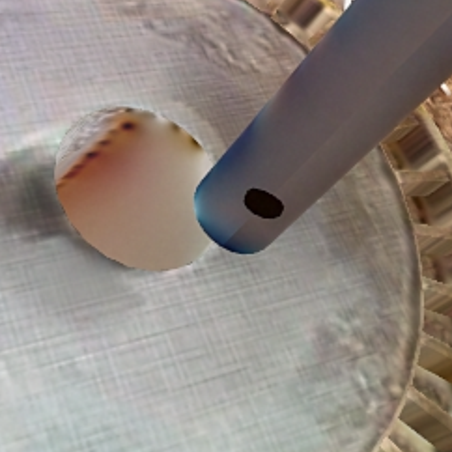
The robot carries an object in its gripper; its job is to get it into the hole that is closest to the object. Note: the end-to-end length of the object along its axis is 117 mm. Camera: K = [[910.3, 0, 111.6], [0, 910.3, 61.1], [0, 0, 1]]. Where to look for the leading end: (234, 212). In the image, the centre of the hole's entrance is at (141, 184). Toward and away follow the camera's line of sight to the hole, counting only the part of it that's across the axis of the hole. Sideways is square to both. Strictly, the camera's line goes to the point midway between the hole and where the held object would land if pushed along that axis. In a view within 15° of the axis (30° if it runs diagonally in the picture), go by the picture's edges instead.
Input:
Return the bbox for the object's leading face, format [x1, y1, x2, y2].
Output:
[192, 172, 276, 255]
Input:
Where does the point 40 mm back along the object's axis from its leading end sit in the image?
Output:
(378, 61)
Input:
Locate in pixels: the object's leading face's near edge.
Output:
(211, 241)
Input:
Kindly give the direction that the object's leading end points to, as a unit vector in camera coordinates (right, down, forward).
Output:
[-0.33, 0.58, 0.75]
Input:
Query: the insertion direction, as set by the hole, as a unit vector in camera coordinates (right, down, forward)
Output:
[-0.34, 0.57, 0.75]
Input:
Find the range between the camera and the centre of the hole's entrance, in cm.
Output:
13.8 cm
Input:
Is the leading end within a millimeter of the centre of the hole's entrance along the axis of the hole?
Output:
yes
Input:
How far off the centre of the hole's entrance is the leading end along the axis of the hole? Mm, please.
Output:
0.2 mm
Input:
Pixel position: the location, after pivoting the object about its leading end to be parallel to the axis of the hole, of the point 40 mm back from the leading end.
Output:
(382, 64)
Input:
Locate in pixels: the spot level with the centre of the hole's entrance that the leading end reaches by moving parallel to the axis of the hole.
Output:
(233, 213)
